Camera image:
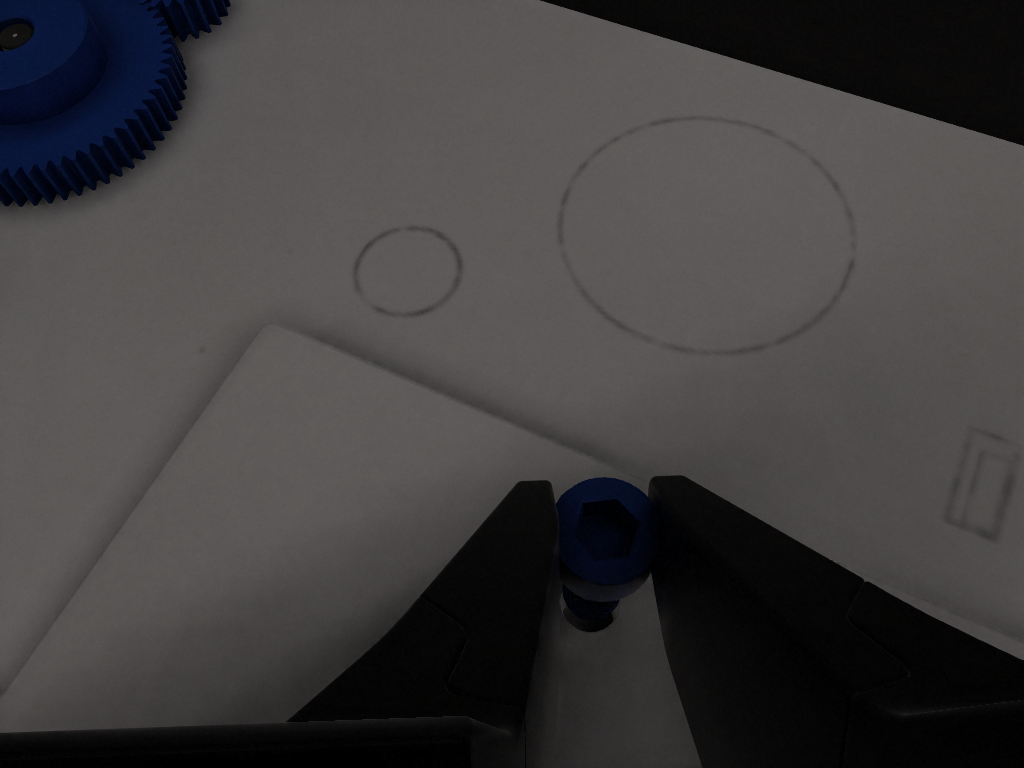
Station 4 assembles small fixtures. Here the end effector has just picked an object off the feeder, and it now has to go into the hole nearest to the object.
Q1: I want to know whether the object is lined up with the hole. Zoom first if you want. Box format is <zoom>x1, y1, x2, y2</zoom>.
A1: <zoom>490, 500, 680, 690</zoom>
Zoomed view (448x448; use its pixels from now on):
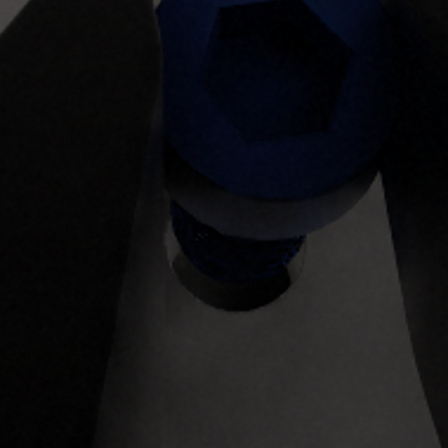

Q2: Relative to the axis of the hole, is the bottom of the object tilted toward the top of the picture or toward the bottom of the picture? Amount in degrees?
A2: up, 1°

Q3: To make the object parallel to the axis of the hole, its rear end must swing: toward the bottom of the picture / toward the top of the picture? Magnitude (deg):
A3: up, 1°

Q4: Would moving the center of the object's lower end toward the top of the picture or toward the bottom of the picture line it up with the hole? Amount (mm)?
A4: up, 1.5 mm

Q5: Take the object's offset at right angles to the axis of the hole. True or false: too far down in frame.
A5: True
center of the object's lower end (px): (238, 214)
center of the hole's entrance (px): (235, 241)
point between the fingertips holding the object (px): (234, 45)
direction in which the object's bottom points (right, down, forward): [0.02, 0.46, 0.89]

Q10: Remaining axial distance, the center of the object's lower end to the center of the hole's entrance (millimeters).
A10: Can't tell exactly from nearly end-on: about 10 to 26 mm. A look from the side would help.
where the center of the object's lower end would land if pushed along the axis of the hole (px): (232, 264)
